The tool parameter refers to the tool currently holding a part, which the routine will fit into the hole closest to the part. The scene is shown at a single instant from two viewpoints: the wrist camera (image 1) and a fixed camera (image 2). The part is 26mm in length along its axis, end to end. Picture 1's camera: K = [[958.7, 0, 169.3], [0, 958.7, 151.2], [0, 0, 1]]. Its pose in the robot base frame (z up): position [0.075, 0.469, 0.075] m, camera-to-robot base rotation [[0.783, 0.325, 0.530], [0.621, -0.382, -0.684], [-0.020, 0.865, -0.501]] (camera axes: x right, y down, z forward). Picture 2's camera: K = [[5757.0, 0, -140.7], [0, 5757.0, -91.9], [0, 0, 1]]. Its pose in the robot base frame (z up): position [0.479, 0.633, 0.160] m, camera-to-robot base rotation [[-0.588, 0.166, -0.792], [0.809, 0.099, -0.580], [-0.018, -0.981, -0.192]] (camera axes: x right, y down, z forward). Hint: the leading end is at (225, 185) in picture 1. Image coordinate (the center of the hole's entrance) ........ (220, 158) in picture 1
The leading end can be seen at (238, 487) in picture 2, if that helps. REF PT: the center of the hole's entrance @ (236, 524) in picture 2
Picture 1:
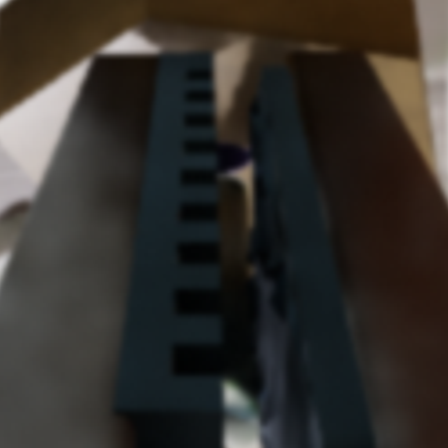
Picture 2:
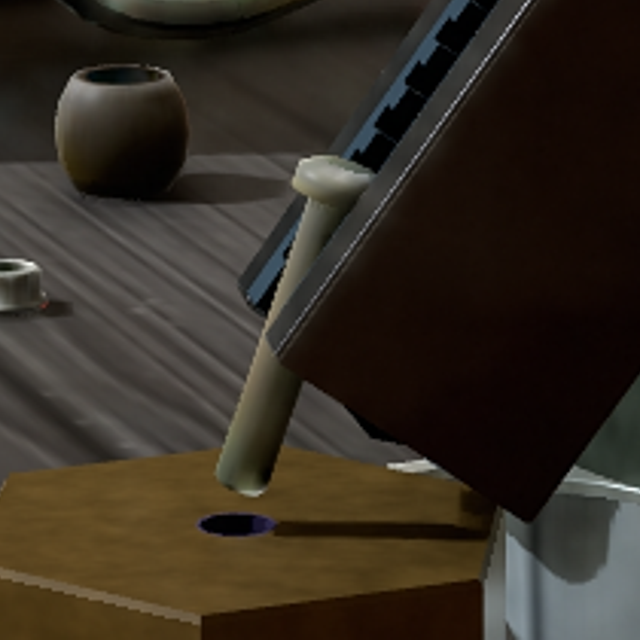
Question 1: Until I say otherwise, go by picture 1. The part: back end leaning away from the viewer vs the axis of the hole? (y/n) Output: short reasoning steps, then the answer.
If it were straight, the part would be seen about 62° from end-on
It's seen about 43° from end-on
Its back end leans 62 - 43 = 19° toward the viewer, so its leading end points away from the viewer
Final answer: No
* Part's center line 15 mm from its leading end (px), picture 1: (228, 313)
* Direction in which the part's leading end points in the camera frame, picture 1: [0.03, -0.66, 0.75]
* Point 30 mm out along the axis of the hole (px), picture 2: (234, 137)
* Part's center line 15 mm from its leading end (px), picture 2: (301, 303)
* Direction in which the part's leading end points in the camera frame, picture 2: [-0.30, 0.94, 0.16]
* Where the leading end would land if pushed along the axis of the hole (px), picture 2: (238, 526)
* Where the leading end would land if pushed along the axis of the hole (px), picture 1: (225, 157)

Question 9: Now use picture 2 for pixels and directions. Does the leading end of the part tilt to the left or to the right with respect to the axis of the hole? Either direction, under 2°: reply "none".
Left

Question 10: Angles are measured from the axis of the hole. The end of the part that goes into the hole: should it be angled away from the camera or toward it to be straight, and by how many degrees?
Away from the camera, 2°

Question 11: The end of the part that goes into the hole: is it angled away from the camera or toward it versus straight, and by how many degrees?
Toward the camera, 2°
